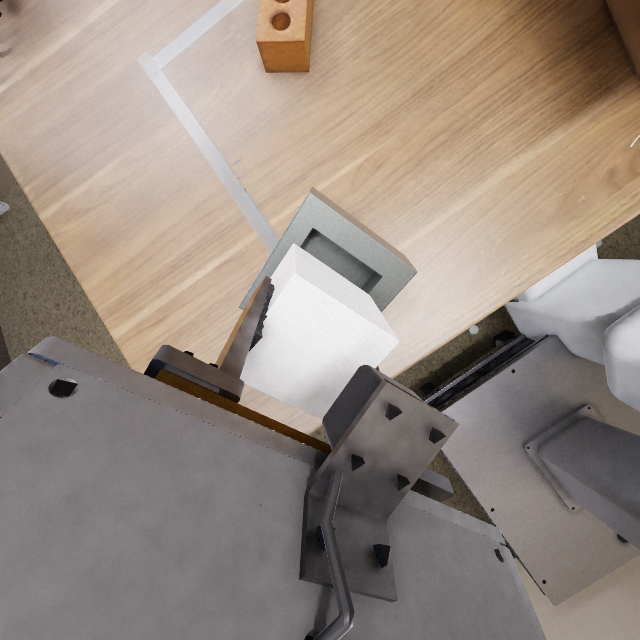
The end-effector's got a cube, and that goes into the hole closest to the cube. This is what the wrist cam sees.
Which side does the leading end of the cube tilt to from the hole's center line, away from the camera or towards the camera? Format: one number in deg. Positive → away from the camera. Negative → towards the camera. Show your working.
If it were straight, the cube would be seen about 27° from end-on
It's seen about 24° from end-on
Its tail end leans 27 - 24 = 3° towards the camera, so its leading end points away from the camera
Answer: 3
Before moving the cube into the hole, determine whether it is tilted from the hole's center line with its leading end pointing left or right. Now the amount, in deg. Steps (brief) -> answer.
Leading end at (306, 307)
50 mm back along its center line: (310, 343)
If it were straight, that would be at (301, 346)
The difference has a component of 9.2 px right
At about 1.78 px/mm, that's 9.2 / 1.78 = 5.2 mm
Its tail end leans asin(5.2 / 50) = 6° that way, so its leading end points left
Answer: left, 6 deg
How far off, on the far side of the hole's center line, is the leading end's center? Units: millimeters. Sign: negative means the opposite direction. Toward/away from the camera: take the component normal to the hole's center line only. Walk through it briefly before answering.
Leading end at (306, 307), hole at (324, 286)
Gap along the axis ≈ 31.6 mm
Pushed straight in, it lands at (308, 289)
Its miss has a component of 4.5 px away from the camera
Scale that way ≈ 1.15 px/mm
Offset = 4.5 / 1.15 = 3.9 mm
Answer: 3.9
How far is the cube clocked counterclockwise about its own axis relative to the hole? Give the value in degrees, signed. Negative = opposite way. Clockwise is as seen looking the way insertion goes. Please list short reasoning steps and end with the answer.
Across its leading end, its midline runs from (266, 282) to (342, 329)
Matched to the hole, that would run from (266, 283) to (343, 328)
So it's rolled about 1° clockwise
Answer: -1
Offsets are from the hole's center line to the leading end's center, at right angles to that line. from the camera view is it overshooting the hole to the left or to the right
to the left
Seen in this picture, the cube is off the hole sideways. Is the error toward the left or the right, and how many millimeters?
Toward the left, 12.1 mm
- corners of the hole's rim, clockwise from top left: (312, 227), (382, 276), (333, 335), (268, 295)
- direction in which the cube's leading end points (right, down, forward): [-0.09, -0.44, 0.89]
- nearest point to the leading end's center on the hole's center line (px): (324, 303)
